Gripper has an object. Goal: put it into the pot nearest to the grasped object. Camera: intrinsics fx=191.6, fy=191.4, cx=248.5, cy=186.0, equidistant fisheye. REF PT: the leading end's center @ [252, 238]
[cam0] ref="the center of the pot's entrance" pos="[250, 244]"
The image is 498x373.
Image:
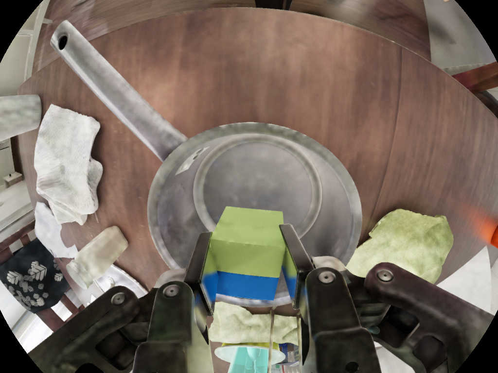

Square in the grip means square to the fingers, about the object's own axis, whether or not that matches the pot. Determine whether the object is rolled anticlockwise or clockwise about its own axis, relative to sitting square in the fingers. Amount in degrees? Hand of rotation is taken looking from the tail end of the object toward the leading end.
Clockwise, 8°
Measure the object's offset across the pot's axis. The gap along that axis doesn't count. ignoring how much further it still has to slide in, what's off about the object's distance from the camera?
it's too close
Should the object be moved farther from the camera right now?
Yes
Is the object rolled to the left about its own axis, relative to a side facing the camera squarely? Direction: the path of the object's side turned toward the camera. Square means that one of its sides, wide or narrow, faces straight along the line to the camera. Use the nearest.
Yes
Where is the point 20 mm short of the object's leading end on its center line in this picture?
[248, 259]
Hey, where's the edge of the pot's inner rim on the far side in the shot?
[241, 304]
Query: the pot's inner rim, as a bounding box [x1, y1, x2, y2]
[151, 129, 356, 304]
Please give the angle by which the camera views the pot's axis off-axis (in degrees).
38°
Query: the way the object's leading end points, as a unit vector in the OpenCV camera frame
[0.11, -0.35, 0.93]
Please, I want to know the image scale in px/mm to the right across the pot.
1.5
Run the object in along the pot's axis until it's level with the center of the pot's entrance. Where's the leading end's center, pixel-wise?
[252, 231]
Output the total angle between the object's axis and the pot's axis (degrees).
1°
